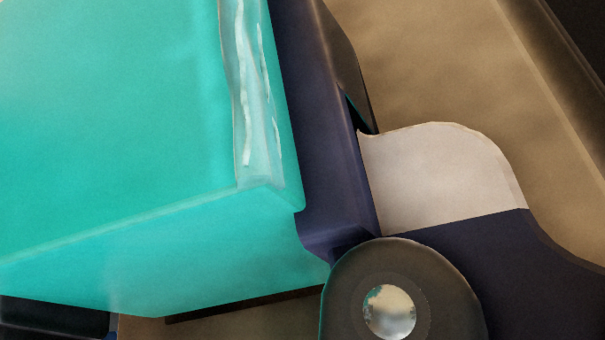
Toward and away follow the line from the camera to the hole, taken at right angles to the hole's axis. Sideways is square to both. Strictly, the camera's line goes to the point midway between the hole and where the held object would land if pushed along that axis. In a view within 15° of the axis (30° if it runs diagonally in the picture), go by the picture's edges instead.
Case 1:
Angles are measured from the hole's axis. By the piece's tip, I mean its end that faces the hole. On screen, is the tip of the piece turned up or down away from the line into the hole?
up
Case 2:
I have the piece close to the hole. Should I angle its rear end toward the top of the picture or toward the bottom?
Top
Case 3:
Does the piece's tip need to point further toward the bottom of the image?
Yes
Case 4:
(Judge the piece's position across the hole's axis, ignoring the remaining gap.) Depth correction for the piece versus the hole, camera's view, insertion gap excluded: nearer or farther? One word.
farther
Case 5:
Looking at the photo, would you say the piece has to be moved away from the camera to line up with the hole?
Yes
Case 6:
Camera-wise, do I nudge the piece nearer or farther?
farther
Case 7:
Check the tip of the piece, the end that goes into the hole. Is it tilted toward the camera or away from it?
Away from it
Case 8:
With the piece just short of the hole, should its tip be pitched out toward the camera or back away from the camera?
Out toward the camera
